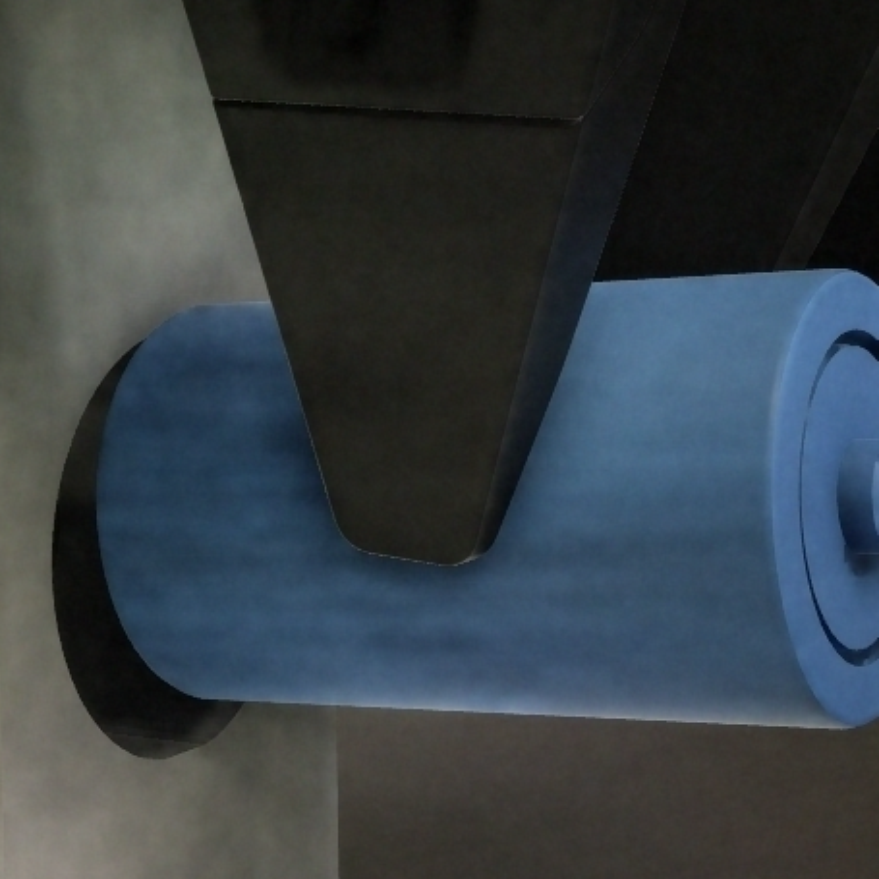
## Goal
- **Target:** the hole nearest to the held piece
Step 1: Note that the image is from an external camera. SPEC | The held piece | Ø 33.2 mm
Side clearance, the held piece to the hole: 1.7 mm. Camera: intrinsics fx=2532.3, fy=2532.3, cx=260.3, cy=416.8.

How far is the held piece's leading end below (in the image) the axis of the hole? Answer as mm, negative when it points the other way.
-4
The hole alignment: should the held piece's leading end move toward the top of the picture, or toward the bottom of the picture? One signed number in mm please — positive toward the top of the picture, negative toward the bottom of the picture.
-4
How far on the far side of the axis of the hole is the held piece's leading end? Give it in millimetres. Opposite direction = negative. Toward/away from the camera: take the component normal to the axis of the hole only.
1
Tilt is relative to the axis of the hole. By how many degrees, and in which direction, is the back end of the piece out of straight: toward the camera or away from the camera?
2°, toward the camera
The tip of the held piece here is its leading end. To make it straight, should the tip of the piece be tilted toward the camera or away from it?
The tip should be tilted 2° toward the camera.
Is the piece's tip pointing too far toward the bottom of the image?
Yes
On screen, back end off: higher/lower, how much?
Higher, 3°
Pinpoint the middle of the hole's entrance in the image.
(180, 543)
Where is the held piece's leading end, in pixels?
(206, 501)
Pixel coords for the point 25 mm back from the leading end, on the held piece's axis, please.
(463, 500)
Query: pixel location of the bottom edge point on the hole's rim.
(164, 760)
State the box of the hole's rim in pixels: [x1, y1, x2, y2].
[52, 329, 290, 759]
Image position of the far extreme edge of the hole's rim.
(291, 550)
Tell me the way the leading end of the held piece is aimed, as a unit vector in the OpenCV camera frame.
[-0.83, 0.02, 0.55]
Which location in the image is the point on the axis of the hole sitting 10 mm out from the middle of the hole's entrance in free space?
(279, 551)
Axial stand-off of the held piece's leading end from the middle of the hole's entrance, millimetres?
2 mm
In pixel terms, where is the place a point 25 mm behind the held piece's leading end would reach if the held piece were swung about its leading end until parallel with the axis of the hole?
(467, 518)
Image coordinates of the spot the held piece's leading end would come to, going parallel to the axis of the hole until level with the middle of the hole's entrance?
(187, 500)
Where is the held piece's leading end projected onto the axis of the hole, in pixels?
(198, 545)
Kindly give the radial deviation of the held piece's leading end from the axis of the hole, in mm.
4
